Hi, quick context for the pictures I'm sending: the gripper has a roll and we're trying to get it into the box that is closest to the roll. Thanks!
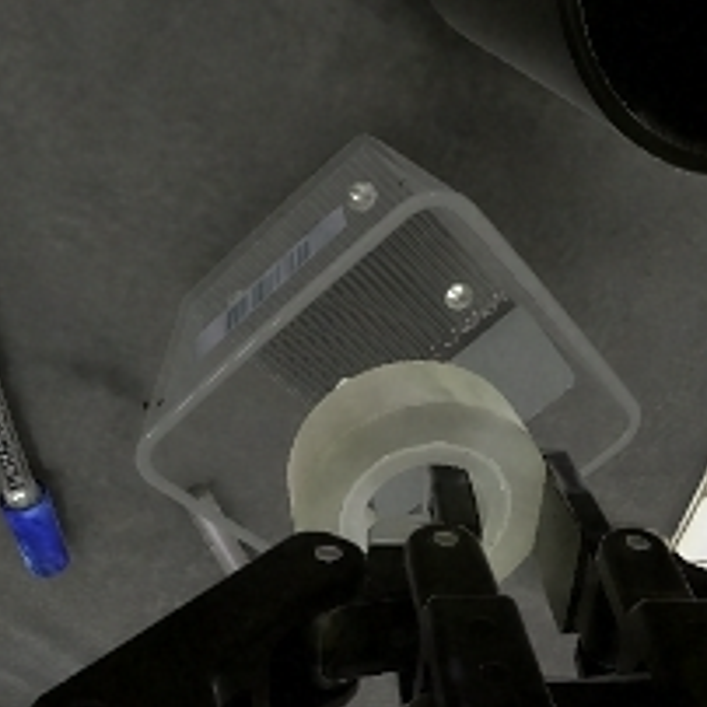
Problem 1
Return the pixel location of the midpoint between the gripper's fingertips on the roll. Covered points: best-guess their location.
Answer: (495, 492)
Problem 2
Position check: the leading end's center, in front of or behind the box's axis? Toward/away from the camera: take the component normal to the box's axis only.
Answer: In front
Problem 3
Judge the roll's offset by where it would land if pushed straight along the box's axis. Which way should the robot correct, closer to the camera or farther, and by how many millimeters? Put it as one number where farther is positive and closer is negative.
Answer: +11.0 mm
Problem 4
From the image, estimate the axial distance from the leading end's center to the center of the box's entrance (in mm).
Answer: 19.7
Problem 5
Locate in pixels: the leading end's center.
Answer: (413, 467)
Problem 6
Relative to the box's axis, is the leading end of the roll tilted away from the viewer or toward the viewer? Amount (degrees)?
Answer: 10.1° away
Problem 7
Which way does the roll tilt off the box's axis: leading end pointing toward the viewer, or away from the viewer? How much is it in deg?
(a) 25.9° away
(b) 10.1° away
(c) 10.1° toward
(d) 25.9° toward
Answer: b
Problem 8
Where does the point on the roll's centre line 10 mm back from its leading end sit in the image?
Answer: (422, 492)
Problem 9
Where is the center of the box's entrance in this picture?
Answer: (407, 444)
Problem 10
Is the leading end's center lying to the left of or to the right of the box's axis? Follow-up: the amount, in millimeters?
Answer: 0.6 mm left
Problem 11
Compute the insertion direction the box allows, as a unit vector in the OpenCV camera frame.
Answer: [-0.19, -0.59, 0.79]
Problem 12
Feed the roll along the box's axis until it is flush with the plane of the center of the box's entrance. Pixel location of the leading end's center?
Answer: (393, 413)
